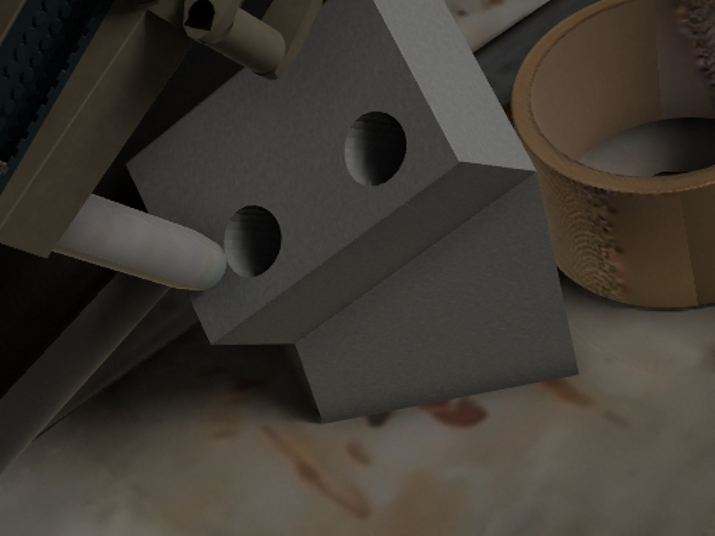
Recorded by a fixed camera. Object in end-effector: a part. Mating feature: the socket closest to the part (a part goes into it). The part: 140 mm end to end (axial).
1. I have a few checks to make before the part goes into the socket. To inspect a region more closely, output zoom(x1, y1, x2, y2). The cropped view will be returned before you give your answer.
zoom(70, 100, 350, 380)
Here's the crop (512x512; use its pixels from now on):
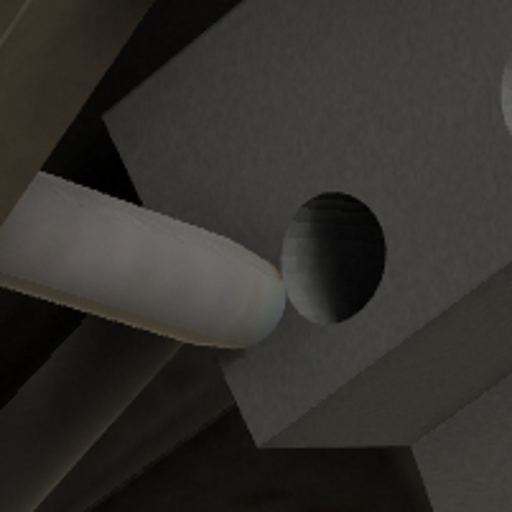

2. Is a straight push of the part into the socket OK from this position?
No. Tilt the part's tail end 8° down in the image and 6° farther from the camera, pivoting on its leading end. Move the part 7 mm up in the image and 11 mm closer to the camera. Then push it straight in.

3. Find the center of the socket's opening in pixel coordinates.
(332, 259)

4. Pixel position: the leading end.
(250, 304)

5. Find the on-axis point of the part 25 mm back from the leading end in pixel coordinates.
(154, 275)

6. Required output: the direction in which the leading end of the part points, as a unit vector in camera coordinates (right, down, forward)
[0.45, 0.16, 0.88]

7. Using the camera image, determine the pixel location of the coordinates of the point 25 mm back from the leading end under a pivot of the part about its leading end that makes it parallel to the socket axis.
(138, 300)

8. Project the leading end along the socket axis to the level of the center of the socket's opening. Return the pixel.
(266, 305)
